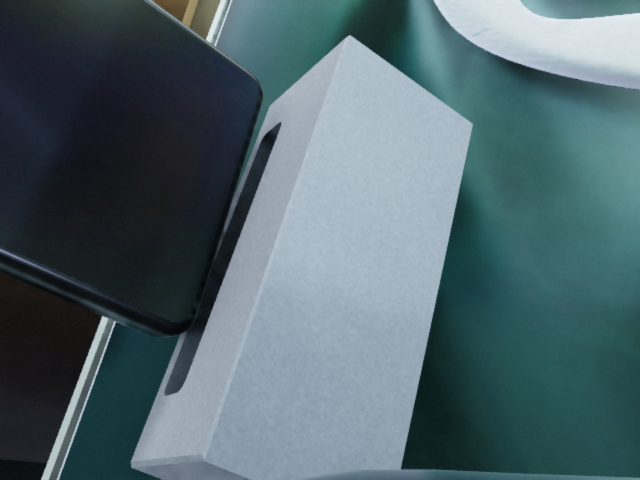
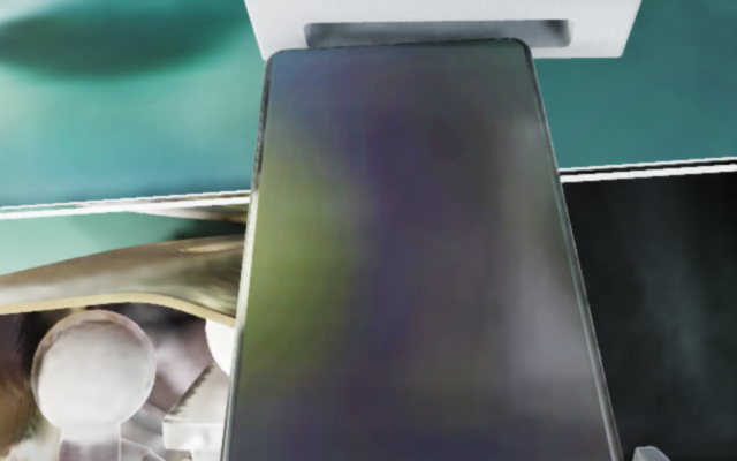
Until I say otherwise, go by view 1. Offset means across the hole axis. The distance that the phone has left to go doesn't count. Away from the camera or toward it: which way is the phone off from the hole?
away
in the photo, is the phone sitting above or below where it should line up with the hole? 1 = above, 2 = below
1
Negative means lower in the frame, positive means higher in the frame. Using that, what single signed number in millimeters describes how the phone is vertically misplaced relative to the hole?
+8 mm
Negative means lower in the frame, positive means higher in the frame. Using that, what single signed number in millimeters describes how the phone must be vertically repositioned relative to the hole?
-8 mm
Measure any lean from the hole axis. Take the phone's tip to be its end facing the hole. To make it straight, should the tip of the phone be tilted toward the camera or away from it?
The tip should be tilted 10° toward the camera.
